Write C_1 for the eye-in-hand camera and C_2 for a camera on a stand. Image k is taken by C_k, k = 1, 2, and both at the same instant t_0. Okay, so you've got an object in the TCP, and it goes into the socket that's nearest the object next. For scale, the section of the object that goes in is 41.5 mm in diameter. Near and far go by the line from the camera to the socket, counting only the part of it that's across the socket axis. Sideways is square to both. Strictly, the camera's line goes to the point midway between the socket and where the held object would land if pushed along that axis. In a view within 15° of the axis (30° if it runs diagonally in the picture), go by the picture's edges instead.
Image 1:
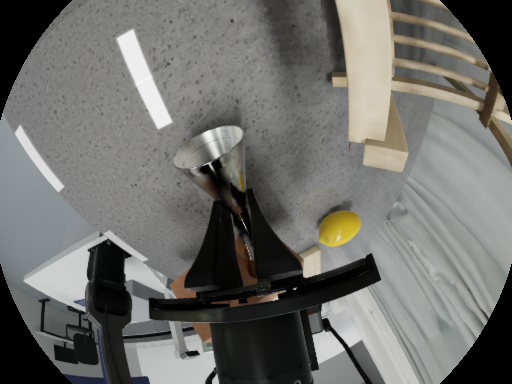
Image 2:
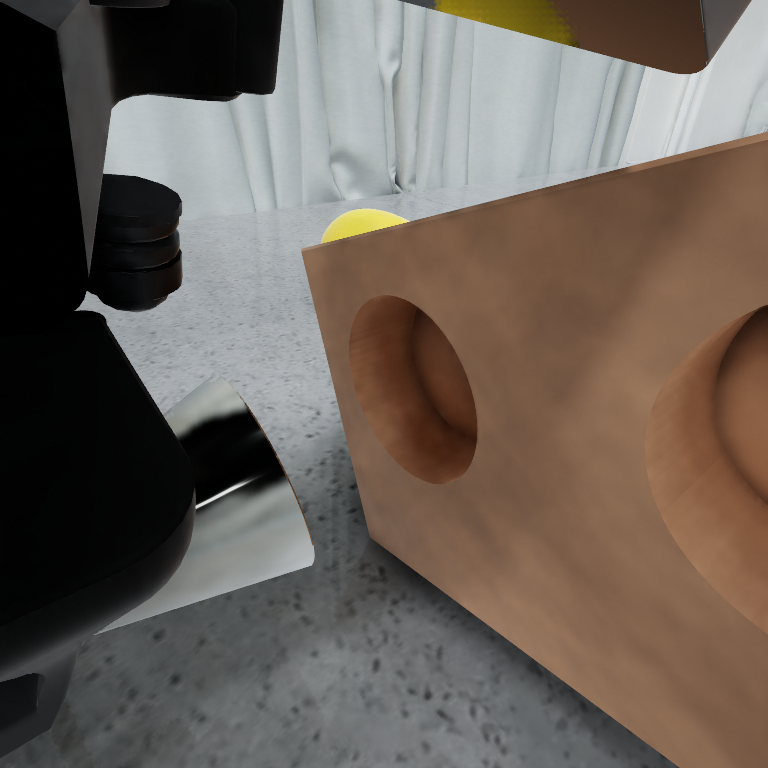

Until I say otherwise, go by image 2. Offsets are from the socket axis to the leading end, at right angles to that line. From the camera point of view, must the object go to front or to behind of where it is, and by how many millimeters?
To front, 8.4 mm

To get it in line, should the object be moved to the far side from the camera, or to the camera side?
To the camera side, 8.4 mm.

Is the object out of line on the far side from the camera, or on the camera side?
On the far side from the camera, 8.4 mm.

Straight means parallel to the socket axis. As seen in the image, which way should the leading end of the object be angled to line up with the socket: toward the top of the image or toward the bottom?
bottom

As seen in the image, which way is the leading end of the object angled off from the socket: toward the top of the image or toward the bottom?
top

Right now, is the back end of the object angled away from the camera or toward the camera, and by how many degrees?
Away from the camera, 3 degrees

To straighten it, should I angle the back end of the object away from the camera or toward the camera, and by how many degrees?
Toward the camera, 3 degrees

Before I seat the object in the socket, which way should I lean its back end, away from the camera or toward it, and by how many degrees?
Toward the camera, by 3 degrees.

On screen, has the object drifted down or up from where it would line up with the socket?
Down

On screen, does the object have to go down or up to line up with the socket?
Up

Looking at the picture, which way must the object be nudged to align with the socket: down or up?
Up
